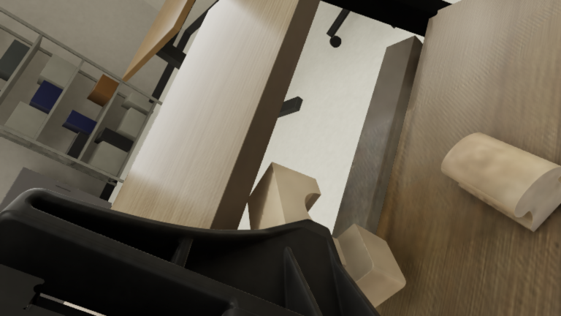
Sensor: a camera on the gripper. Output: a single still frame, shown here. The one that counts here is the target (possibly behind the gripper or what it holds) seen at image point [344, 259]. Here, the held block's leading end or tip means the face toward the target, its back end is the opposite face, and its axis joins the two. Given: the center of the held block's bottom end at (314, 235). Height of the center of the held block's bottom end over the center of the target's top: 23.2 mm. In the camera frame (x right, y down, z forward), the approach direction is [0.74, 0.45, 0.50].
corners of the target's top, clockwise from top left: (319, 252), (354, 222), (375, 267), (334, 299)
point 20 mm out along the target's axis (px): (319, 246)
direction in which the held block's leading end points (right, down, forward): [0.86, 0.34, 0.38]
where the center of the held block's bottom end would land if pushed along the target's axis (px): (343, 250)
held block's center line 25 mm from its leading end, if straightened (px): (278, 217)
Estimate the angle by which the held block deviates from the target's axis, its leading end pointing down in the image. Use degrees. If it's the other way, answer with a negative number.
-8
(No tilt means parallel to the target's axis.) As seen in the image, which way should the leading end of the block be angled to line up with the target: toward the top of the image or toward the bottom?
bottom
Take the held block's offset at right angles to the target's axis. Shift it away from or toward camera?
Toward
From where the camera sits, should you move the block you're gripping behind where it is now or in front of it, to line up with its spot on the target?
In front
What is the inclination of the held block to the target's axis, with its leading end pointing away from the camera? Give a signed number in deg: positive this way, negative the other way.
-9
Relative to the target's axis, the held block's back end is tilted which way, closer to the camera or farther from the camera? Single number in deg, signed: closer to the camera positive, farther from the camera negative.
-9
